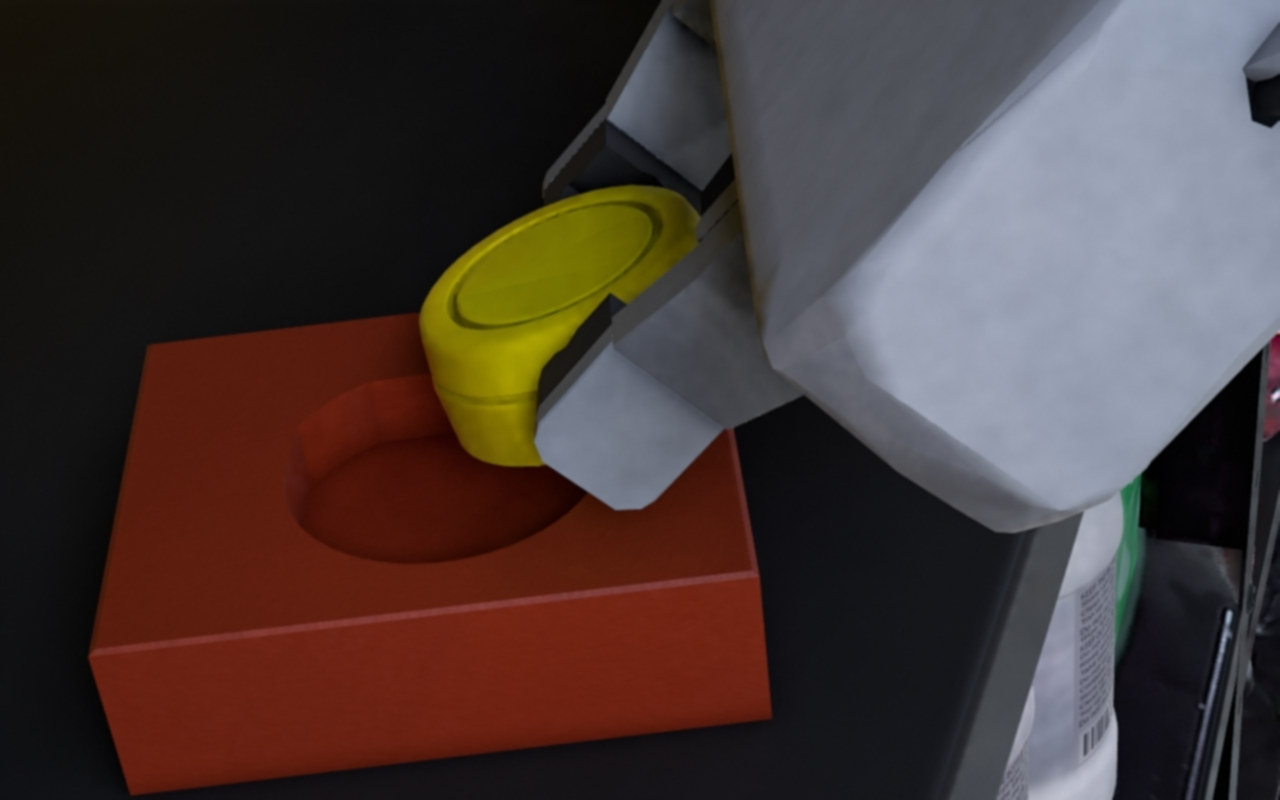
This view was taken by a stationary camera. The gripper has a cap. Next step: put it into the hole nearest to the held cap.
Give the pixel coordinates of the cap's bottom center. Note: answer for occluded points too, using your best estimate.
(599, 371)
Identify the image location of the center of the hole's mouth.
(438, 458)
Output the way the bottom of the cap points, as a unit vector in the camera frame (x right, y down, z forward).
[0.38, 0.81, 0.46]
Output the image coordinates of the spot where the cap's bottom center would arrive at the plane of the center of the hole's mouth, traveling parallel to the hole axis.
(606, 429)
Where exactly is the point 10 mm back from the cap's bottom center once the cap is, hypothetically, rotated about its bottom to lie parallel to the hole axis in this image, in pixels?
(591, 310)
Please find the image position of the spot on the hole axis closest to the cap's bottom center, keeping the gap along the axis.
(427, 400)
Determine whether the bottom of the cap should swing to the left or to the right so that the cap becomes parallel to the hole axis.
left
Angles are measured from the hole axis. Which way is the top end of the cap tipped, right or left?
It's tipped left.
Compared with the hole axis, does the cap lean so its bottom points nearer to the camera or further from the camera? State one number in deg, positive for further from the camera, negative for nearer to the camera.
-7.4
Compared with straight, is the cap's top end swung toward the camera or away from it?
The top end is swung away from the camera.
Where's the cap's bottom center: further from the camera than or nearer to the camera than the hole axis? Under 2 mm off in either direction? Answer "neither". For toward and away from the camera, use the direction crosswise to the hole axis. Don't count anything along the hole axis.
neither
